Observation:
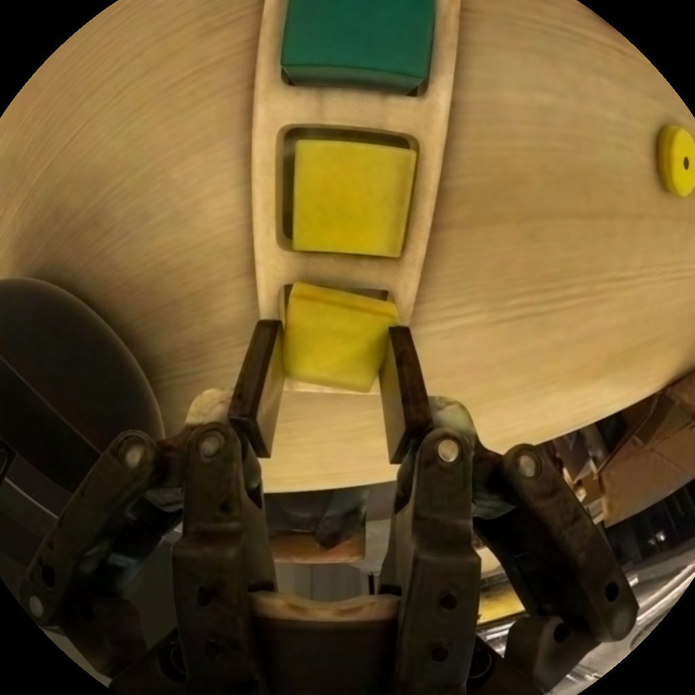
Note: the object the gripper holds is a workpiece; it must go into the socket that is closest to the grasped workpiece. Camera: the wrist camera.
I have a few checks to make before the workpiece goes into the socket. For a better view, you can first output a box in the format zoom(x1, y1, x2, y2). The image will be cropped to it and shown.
zoom(220, 190, 440, 410)
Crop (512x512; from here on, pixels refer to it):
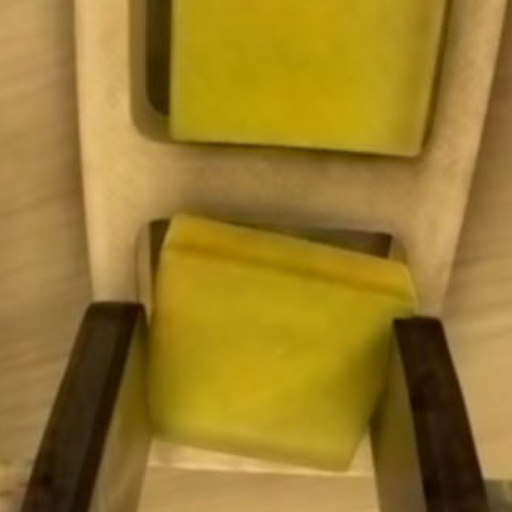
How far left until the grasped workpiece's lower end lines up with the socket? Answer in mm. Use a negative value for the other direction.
0.3
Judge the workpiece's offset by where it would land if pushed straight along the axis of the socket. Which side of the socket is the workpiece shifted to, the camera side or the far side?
The camera side, 4.8 mm.
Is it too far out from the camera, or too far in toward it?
Too far in toward the camera, 4.8 mm.
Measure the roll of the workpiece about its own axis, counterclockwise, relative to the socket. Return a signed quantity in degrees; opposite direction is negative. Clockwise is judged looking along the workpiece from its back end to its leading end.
-9
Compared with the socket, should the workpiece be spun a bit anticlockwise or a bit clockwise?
anticlockwise
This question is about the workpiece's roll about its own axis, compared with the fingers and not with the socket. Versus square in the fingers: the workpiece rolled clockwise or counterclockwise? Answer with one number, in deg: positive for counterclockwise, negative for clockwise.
-11
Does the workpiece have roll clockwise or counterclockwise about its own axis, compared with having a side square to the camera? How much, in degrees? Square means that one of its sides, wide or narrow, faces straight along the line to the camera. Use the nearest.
10 deg clockwise
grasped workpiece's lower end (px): (267, 331)
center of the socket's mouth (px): (264, 338)
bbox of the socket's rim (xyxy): [133, 218, 411, 434]
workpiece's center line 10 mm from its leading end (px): (265, 372)
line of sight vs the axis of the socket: 36 deg
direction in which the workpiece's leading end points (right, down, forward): [-0.01, -0.60, 0.80]
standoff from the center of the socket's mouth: 5.0 mm
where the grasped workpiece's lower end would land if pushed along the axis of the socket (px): (267, 312)
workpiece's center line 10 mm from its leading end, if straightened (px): (266, 374)
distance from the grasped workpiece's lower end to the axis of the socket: 4.9 mm
